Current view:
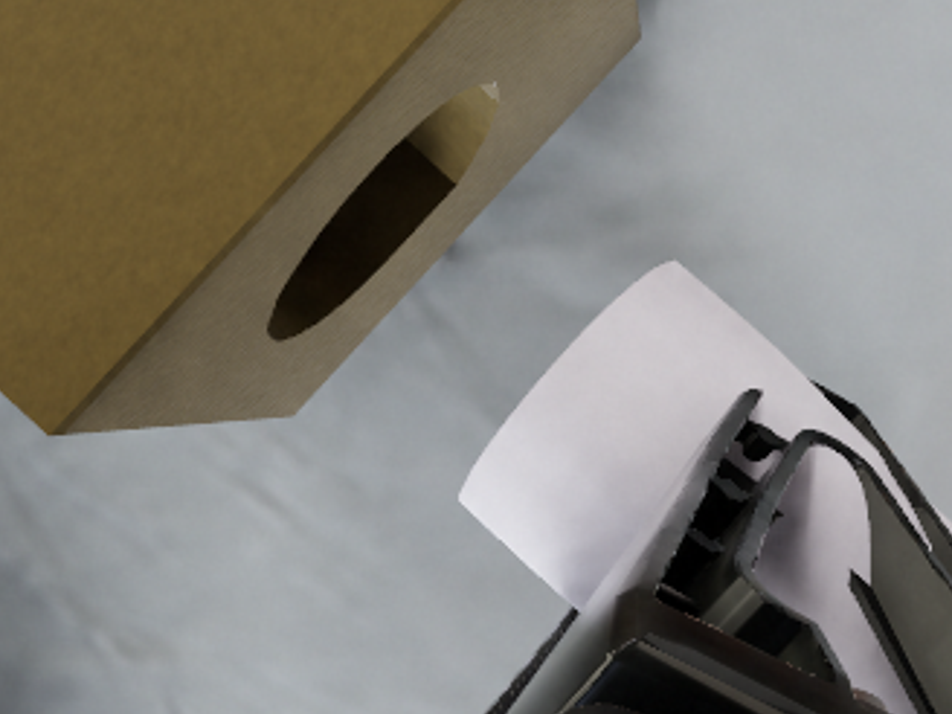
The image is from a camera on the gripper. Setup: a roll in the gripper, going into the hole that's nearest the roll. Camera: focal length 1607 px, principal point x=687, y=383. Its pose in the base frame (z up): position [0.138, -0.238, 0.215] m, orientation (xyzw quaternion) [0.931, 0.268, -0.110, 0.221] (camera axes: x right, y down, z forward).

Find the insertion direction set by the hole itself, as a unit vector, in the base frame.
[-0.98, 0.18, 0.00]
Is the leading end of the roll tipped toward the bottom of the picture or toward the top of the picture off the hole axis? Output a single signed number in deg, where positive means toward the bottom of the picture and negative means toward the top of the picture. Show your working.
Leading end at x=569, y=383
30 mm back along its center line: x=773, y=570
If it were straight, that would be at x=772, y=569
The difference has a component of 0.0 px toward the top of the picture
At about 9.25 px/mm, that's 0.0 / 9.25 = 0.0 mm
Its rear end leans asin(0.0 / 30) = 0° that way
Answer: 0
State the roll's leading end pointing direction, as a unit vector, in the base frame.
[-0.99, 0.14, -0.07]
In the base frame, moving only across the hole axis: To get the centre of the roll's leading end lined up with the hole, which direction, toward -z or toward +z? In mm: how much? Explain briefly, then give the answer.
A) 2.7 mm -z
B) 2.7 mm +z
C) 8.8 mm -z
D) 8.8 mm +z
Move toward the bottom of the picture ≈ 0.1 mm, along [-0.16, -0.84, 0.52]
Move further from the camera ≈ 3.2 mm, along [-0.10, -0.51, -0.85]
z: 0.1 × 0.52 + 3.2 × -0.85 = -2.7 mm
Answer: A
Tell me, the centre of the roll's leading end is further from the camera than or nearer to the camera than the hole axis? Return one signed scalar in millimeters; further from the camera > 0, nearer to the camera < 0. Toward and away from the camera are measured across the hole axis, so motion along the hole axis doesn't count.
-3.2
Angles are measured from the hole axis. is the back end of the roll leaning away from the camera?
no
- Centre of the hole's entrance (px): x=385, y=215
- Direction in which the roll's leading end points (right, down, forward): [-0.74, -0.67, 0.08]
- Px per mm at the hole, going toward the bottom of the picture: 9.0
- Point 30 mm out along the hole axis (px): x=584, y=398
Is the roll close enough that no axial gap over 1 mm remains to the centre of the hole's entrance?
No
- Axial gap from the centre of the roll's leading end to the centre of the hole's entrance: 27.8 mm
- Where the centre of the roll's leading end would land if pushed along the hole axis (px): x=381, y=210
